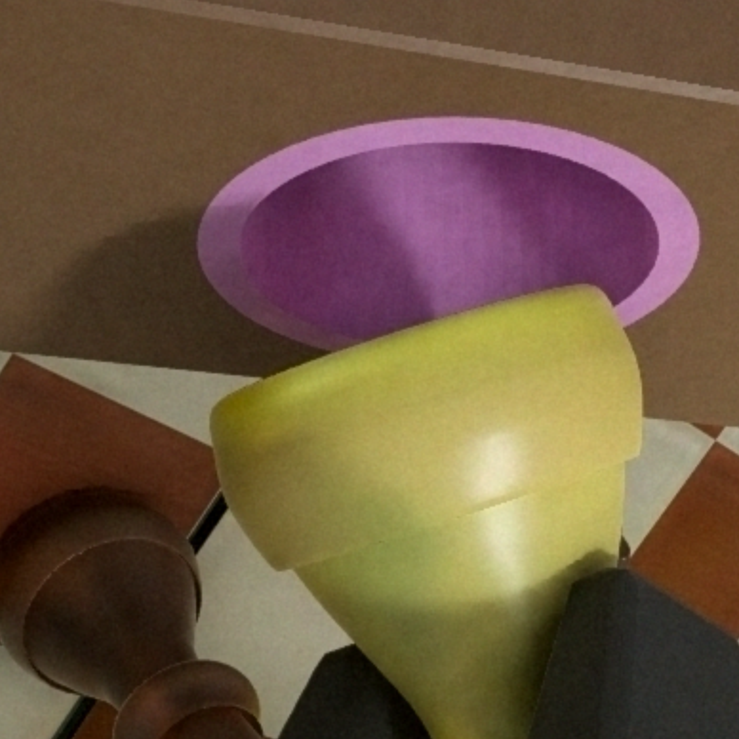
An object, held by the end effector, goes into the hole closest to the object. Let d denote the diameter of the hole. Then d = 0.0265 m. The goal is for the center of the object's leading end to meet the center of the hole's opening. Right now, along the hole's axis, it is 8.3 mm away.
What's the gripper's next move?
Swing the object's back end 17 degrees to the left and 22 degrees toward the viewer, pivoting on its leading end. Move the object 3.0 mm to the right and 4.2 mm away from the viewer. Then push it straight in.
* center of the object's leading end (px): (404, 346)
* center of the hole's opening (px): (450, 256)
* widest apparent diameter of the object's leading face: 419 px
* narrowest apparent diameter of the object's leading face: 32 px
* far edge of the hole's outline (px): (450, 348)
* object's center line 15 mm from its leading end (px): (481, 584)
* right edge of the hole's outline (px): (658, 254)
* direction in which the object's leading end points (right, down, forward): [-0.31, -0.95, -0.07]
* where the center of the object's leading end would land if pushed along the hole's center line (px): (402, 223)
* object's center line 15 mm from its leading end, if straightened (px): (408, 583)
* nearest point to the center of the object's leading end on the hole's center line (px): (453, 375)
